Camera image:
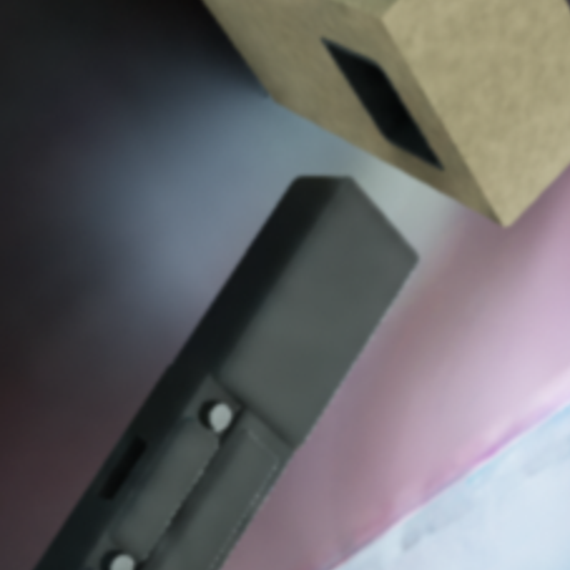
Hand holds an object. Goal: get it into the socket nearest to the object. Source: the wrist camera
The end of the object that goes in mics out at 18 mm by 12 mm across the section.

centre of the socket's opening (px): [383, 104]
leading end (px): [360, 214]
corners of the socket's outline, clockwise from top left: [324, 42], [380, 68], [440, 166], [385, 137]
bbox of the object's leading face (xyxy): [294, 170, 426, 258]
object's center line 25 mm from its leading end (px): [264, 363]
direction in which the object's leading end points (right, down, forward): [0.54, -0.83, 0.14]
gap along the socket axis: 11.4 mm
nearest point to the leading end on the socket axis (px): [322, 167]
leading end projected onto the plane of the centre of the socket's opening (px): [419, 153]
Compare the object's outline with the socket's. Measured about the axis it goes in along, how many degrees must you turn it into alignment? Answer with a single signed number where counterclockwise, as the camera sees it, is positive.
-10 degrees
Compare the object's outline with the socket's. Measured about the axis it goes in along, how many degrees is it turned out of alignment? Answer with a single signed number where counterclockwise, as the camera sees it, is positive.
+10 degrees
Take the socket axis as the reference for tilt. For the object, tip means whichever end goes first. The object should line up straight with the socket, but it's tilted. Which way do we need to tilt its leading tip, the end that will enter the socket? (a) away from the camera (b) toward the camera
b
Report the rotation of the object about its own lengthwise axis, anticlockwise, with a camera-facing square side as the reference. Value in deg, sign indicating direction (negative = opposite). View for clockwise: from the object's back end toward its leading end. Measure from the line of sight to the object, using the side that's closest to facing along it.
-34
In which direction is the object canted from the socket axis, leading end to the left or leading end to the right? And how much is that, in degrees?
10° left
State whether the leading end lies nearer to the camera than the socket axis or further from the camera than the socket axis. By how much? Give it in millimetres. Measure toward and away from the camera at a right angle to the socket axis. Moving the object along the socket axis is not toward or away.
4.0 mm further
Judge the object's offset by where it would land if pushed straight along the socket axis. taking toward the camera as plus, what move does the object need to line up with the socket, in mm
+4.0 mm
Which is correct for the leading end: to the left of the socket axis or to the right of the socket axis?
right
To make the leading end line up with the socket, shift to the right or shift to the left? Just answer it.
left
